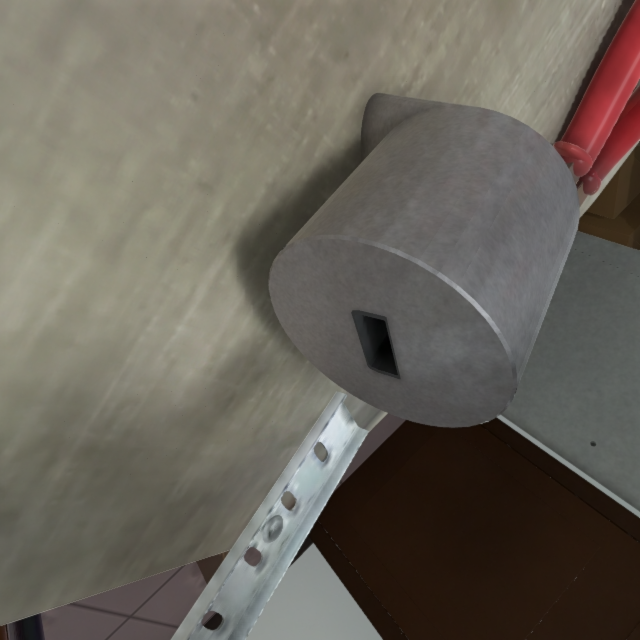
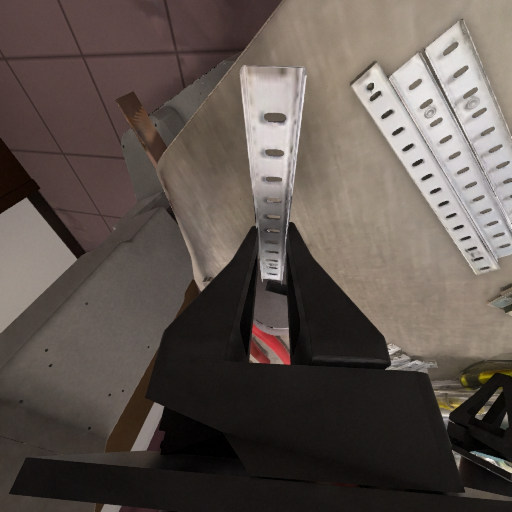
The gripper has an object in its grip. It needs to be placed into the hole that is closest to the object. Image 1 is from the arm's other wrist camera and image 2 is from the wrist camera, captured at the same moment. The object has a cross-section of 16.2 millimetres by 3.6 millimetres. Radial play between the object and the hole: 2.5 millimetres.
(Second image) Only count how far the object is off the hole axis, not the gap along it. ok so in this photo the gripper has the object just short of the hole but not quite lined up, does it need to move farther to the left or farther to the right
farther to the right
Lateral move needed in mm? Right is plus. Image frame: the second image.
7.4 mm
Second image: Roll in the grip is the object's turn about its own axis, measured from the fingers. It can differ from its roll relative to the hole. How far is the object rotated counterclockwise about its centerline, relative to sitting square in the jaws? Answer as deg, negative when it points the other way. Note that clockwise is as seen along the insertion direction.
-5
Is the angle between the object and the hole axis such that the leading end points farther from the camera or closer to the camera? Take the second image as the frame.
closer
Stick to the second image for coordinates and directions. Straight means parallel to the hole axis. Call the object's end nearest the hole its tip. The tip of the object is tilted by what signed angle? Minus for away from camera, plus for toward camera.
+2°
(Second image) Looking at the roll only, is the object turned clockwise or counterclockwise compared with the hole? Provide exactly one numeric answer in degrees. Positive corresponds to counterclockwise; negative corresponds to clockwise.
+8
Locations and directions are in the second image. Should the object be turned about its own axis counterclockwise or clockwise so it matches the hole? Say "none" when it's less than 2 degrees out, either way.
clockwise
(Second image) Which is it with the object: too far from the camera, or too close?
Too far from the camera, 0.9 mm.
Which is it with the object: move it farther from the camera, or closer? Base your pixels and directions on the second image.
Move it closer to the camera, 0.9 mm.
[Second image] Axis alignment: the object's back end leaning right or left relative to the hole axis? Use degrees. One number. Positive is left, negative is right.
+1
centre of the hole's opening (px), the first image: (376, 345)
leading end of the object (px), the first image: (352, 411)
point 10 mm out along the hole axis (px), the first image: (357, 375)
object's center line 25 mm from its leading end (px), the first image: (295, 502)
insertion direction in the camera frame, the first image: [0.52, -0.69, 0.50]
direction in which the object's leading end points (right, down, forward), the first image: [0.54, -0.70, 0.47]
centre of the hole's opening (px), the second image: (280, 288)
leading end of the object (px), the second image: (272, 281)
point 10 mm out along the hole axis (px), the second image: (280, 285)
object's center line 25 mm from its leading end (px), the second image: (272, 269)
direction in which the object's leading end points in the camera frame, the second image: [0.06, 0.42, 0.91]
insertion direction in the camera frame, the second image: [0.04, 0.38, 0.92]
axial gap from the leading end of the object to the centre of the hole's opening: 15.9 mm
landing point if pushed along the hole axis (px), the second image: (271, 286)
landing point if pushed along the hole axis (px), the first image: (381, 363)
